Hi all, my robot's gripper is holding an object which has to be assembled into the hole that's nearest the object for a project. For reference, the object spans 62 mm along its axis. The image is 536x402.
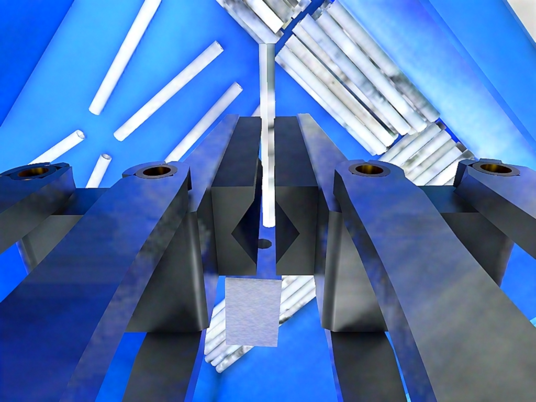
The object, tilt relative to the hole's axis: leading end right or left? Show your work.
Leading end at (269, 224)
50 mm back along its center line: (266, 85)
If it were straight, that would be at (276, 85)
The difference has a component of 9.7 px left
At about 3.18 px/mm, that's 9.7 / 3.18 = 3.1 mm
Its rear end leans asin(3.1 / 50) = 4° that way, so its leading end points right
Answer: right
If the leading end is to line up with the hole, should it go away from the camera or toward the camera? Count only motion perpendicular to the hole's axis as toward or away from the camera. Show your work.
Leading end at (269, 224), hole at (262, 243)
Gap along the axis ≈ 7.3 mm
Pushed straight in, it lands at (268, 240)
Its miss has a component of 3.5 px away from the camera
Scale that way ≈ 1.42 px/mm
Offset = 3.5 / 1.42 = 2.5 mm
Answer: toward
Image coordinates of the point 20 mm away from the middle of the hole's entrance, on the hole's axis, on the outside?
(264, 195)
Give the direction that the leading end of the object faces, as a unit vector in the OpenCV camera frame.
[0.02, 0.90, 0.43]
